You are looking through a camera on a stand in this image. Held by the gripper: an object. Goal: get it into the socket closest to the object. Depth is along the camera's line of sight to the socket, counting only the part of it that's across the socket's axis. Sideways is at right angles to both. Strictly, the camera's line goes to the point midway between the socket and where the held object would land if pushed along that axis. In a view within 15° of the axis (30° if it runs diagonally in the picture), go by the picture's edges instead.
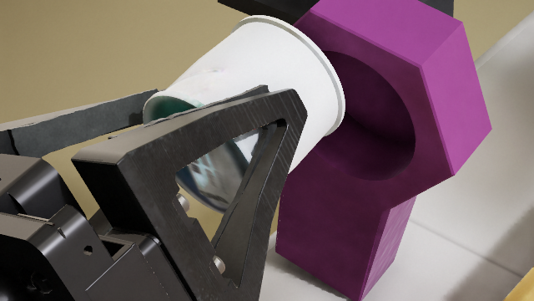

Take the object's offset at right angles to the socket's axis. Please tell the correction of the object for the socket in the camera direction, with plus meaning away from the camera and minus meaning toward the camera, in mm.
-3.6 mm

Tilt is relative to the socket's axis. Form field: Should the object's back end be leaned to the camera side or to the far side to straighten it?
The back end should be leaned 5° to the camera side.

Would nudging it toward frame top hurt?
Yes

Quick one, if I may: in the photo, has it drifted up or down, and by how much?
Up, 24.4 mm
